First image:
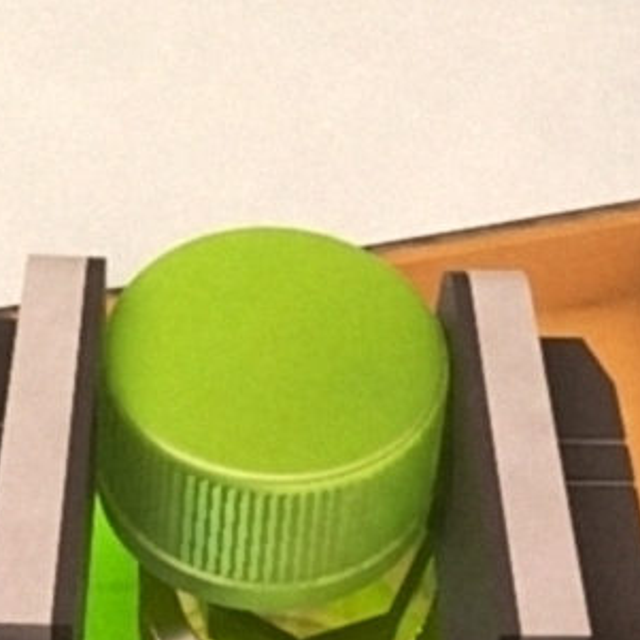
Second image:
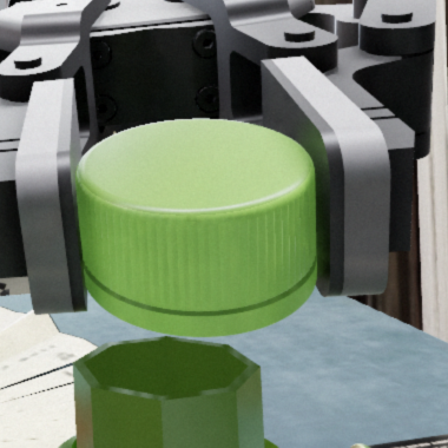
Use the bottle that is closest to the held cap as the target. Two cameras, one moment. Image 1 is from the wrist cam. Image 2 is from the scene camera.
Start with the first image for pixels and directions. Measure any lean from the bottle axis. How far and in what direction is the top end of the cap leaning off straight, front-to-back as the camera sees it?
20° away from the camera

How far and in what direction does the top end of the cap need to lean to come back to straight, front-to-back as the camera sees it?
20° toward the camera

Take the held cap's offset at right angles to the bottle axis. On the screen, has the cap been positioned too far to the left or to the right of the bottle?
It has been positioned too far to the left.

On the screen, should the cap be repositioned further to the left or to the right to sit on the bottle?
It should be repositioned further to the right.
